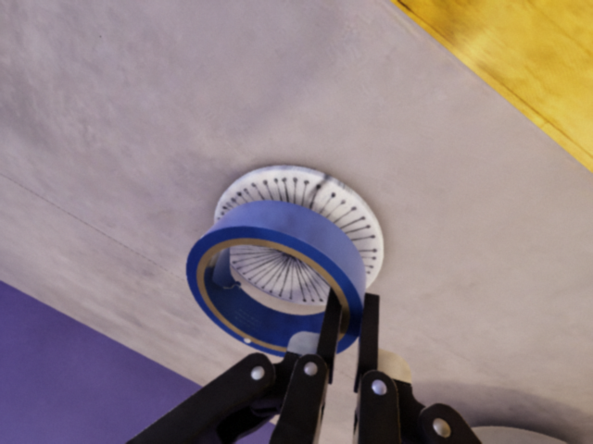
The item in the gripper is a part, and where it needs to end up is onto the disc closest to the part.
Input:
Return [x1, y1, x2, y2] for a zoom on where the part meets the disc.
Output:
[120, 100, 400, 380]
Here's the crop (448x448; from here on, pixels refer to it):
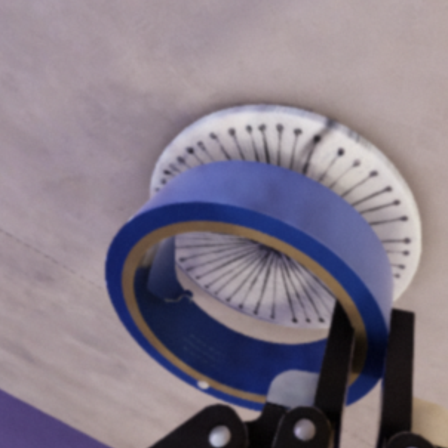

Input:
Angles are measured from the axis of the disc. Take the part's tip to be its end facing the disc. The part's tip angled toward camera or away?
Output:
away

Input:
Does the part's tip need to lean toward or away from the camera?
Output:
It needs to lean toward the camera.

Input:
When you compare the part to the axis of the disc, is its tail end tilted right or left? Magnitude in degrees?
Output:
Left, 2°

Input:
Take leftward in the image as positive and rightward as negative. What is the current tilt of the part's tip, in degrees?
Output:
-2°

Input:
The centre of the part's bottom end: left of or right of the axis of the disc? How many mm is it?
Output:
0 mm

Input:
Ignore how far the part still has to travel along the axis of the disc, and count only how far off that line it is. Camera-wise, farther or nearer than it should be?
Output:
Farther

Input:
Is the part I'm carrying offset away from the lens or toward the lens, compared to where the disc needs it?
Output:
It's offset away from the lens.

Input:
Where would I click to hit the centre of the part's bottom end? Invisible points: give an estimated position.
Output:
(260, 275)

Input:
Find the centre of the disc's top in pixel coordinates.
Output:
(275, 240)

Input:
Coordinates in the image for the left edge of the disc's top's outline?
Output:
(147, 189)

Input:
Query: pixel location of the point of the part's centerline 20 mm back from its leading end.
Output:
(241, 316)

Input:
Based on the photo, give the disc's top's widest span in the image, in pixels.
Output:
282 px

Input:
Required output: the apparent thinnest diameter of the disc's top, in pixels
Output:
204 px

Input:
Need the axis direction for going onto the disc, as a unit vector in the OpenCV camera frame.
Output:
[0.25, -0.57, 0.78]

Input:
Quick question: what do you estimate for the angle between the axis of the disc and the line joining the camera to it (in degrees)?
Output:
45°

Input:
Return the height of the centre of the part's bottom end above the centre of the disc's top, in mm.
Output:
11 mm

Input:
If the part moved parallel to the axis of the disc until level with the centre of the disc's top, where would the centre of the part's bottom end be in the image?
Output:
(268, 254)

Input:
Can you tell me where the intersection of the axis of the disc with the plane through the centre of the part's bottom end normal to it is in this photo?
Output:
(267, 261)
